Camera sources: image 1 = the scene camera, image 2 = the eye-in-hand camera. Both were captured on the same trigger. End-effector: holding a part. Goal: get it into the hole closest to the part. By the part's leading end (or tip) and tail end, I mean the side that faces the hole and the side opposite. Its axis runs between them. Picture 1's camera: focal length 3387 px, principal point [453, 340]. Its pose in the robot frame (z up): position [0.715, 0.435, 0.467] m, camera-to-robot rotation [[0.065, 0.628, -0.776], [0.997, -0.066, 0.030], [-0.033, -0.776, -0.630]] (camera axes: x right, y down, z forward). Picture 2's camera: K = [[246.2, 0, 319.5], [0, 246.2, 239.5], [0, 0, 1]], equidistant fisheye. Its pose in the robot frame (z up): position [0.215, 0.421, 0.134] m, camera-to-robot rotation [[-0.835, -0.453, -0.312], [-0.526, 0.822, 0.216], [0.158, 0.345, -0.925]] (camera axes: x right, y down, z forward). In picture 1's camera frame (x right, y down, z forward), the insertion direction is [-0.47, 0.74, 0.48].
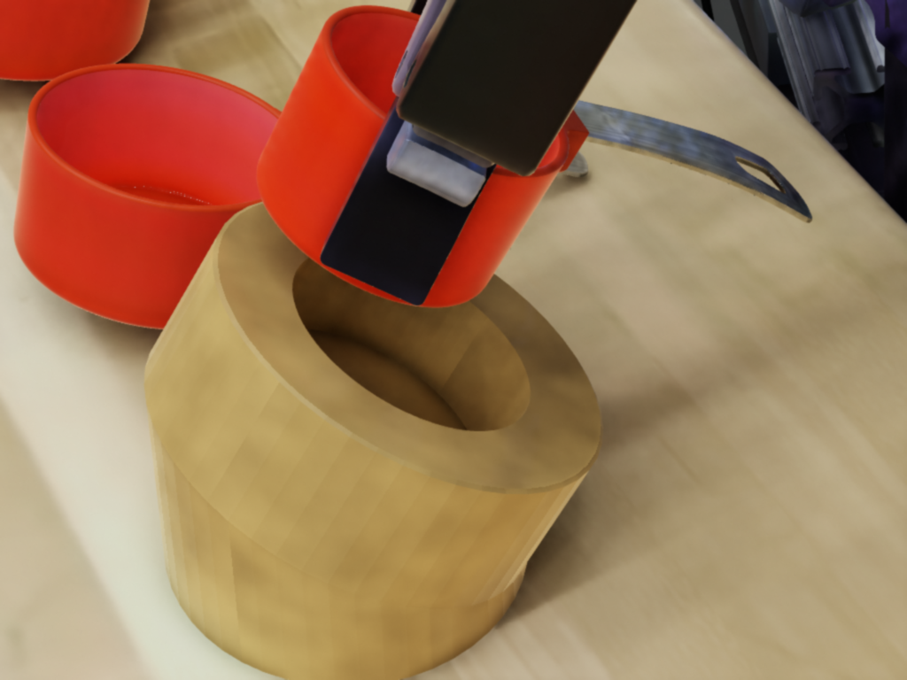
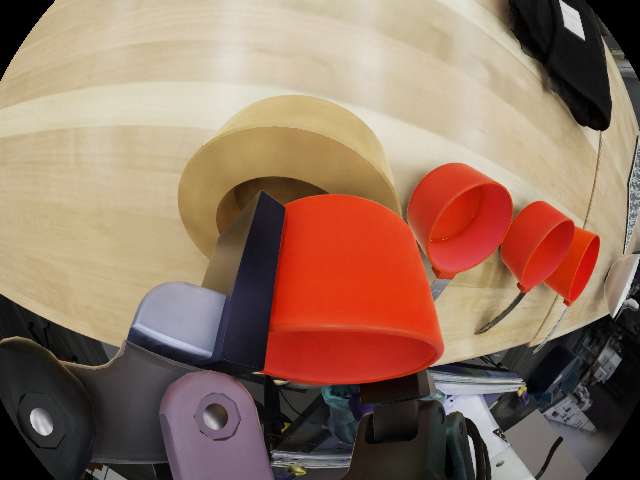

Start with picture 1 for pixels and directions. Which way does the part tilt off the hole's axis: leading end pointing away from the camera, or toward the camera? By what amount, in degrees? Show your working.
If it were straight, the part would be seen about 62° from end-on
It's seen about 63° from end-on
Its tail end leans 63 - 62 = 1° away from the camera, so its leading end points toward the camera
Answer: toward, 1°
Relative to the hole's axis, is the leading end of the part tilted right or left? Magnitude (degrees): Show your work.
Leading end at [367, 230]
10 mm back along its center line: [390, 191]
If it were straight, that would be at [391, 192]
The difference has a component of 1.2 px left
At about 5.14 px/mm, that's 1.2 / 5.14 = 0.2 mm
Its tail end leans asin(0.2 / 10) = 1° that way, so its leading end points right
Answer: right, 1°
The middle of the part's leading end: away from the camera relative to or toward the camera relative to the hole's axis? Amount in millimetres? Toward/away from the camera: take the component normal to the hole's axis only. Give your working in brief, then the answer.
Picture 1: leading end at [367, 230], hole at [412, 338]
Picture 2: leading end at [334, 254], hole at [283, 236]
Let g be the gap along the axis, d the offset away from picture 1's camera, and s the offset to the right in picture 1
s ≈ -18.6 mm
In picture 1 it looks 13.2 mm out along the axis: 0.87 g + 0.49 d + 0.01 s = 13.2
In picture 2 it looks 16.7 mm across the axis (right is positive): 0.78 d - 0.62 s = 16.7
Solving: g = 11.7 mm, d = 6.6 mm
Answer: away, 6.6 mm
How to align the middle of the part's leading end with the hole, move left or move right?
right
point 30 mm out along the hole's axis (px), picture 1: [484, 223]
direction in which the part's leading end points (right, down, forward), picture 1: [-0.45, 0.76, 0.47]
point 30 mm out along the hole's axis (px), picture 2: [266, 309]
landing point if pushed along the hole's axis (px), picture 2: [335, 228]
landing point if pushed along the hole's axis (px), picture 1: [340, 275]
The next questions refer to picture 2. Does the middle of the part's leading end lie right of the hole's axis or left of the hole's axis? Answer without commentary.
right
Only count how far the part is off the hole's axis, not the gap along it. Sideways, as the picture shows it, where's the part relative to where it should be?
Too far right
